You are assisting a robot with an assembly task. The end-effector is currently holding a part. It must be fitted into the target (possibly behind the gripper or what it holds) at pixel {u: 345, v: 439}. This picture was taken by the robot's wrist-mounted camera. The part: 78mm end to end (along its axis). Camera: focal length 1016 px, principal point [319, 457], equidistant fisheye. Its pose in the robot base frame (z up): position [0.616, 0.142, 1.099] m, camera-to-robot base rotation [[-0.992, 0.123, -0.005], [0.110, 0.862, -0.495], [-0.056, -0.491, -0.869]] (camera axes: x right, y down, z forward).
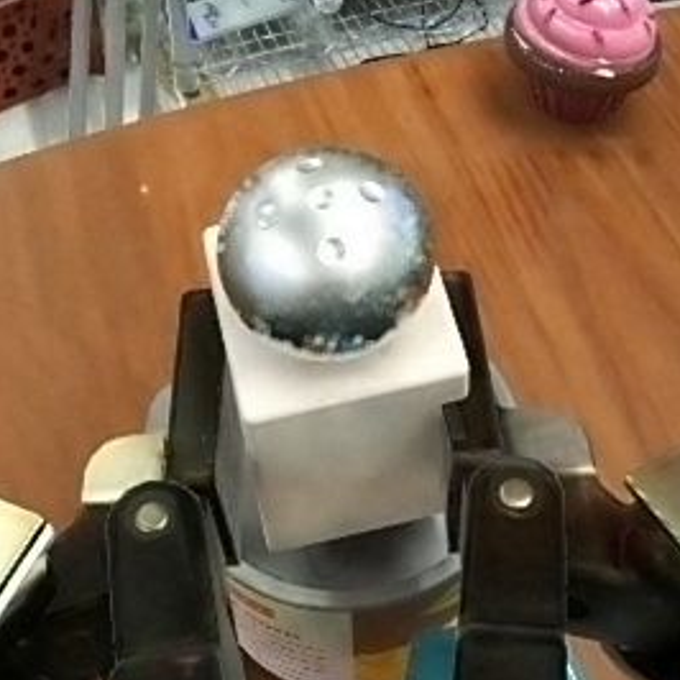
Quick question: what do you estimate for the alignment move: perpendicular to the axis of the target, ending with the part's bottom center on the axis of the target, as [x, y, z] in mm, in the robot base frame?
[-0.3, -2.6, 0.0]
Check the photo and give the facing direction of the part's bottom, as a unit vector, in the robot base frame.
[-0.02, -0.19, -0.98]
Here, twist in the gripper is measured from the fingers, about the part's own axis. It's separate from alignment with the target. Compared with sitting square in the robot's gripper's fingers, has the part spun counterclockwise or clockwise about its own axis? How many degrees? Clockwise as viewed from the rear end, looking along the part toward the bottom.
10 deg counterclockwise
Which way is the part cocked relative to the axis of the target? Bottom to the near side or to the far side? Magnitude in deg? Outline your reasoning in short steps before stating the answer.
Bottom at [344, 440]
50 mm back along its center line: [332, 316]
If it were straight, that would be at [331, 255]
The difference has a component of 55.8 px to the near side
At about 5.73 px/mm, that's 55.8 / 5.73 = 9.7 mm
Its rear end leans asin(9.7 / 50) = 11° that way, so its bottom points to the far side
Answer: 11 deg to the far side
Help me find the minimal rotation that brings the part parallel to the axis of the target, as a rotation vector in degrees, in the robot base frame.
[11, -1, 0]
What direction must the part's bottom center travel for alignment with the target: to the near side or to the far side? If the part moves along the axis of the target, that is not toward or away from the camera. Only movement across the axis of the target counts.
far side
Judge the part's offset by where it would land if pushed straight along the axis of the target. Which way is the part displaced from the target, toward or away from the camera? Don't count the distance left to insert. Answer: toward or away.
toward
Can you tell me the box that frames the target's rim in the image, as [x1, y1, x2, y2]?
[186, 313, 505, 587]
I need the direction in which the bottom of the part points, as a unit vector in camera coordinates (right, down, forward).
[0.06, 0.31, 0.95]
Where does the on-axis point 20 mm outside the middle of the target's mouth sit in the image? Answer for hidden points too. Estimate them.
[340, 378]
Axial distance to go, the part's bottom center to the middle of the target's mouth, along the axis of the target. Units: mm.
4.2 mm
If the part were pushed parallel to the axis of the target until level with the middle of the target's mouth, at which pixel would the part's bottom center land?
[345, 452]
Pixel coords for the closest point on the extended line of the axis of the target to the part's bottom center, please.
[344, 427]
